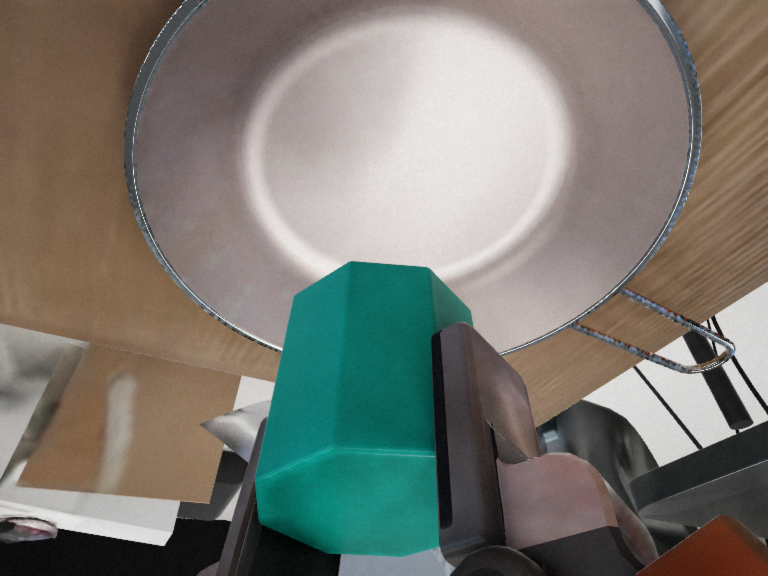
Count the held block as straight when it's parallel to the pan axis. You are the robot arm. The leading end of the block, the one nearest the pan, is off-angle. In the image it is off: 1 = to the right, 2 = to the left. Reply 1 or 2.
1

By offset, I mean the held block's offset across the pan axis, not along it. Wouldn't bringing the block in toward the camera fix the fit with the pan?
Yes

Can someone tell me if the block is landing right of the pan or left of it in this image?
It's landing left of it.

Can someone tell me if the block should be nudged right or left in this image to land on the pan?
It should be nudged right.

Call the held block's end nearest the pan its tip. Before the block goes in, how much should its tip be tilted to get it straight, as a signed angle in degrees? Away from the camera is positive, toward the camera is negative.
-7°

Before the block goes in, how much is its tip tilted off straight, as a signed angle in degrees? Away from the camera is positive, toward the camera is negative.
+7°
